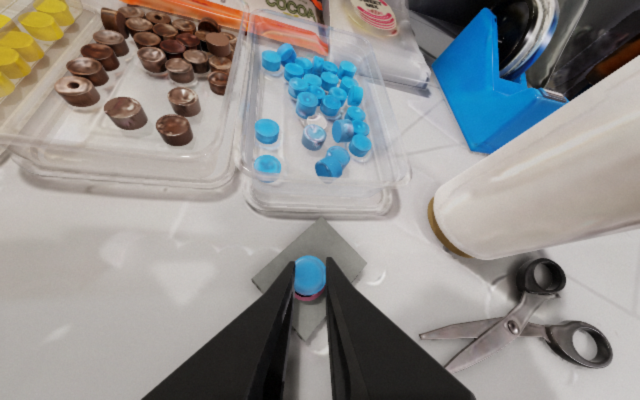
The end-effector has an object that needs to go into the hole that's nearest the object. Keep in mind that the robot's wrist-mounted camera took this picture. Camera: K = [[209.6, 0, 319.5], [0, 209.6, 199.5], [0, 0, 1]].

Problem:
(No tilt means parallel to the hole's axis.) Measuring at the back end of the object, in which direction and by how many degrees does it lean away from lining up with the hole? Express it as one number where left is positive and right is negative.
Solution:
+7°
